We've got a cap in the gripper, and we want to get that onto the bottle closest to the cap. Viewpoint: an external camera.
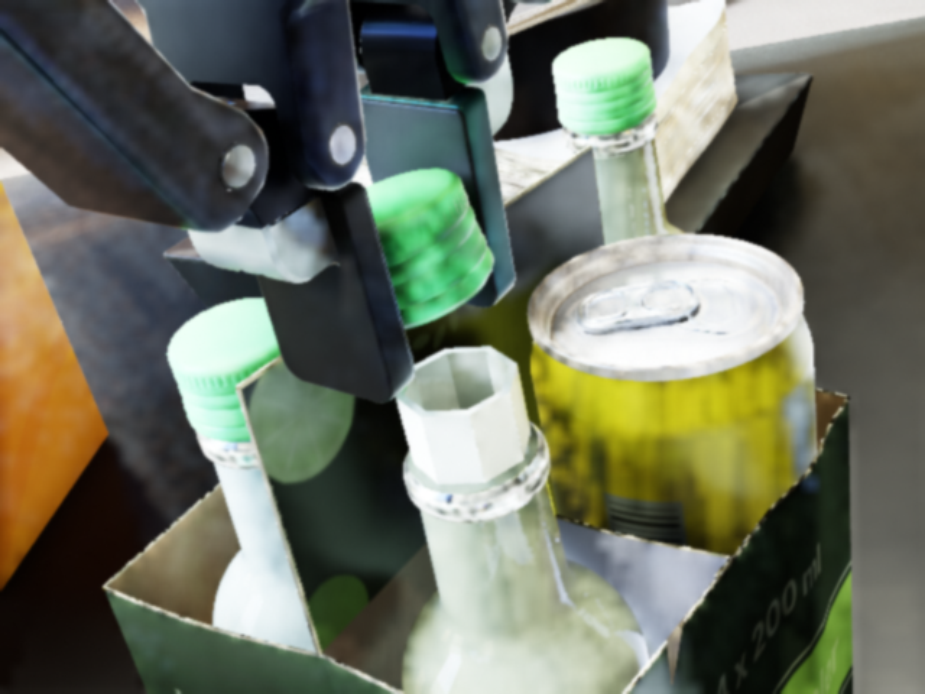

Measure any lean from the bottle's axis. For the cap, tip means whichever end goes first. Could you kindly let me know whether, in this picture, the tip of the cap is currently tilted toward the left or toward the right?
The tip is tilted toward the right.
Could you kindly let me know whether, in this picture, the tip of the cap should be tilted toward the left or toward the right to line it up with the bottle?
The tip should be tilted toward the left.
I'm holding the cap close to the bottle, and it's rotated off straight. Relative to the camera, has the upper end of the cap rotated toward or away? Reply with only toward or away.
away
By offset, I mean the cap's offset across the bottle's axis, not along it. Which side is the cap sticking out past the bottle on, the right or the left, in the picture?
left
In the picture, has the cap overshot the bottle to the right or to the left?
It has overshot to the left.
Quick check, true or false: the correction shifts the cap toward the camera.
True
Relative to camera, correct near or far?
Near
